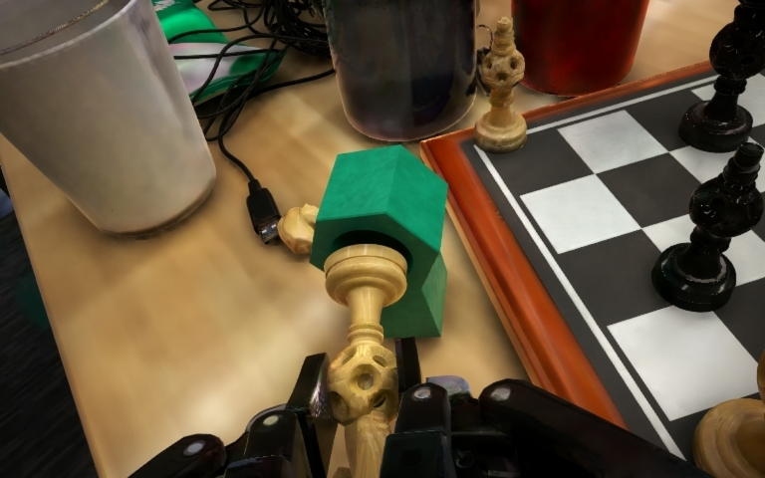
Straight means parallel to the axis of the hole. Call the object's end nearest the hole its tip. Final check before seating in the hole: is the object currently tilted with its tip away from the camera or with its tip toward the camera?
It is tilted with its tip 2.9° toward the camera.
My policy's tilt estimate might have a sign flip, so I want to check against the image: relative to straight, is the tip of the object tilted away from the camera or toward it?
The tip is tilted toward the camera.
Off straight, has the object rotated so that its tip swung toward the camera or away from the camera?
Toward the camera
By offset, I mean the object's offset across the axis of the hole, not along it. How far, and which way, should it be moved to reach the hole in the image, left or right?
1 mm right
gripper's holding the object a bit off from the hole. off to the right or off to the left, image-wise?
to the left
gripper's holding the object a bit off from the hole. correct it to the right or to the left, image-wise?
to the right
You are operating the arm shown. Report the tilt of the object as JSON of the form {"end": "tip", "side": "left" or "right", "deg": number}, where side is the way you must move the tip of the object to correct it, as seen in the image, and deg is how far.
{"end": "tip", "side": "right", "deg": 11.6}
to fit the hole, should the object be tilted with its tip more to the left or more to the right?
right
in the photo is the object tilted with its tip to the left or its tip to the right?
left
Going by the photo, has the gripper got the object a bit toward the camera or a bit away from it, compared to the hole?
A bit away from the camera, 2 mm.
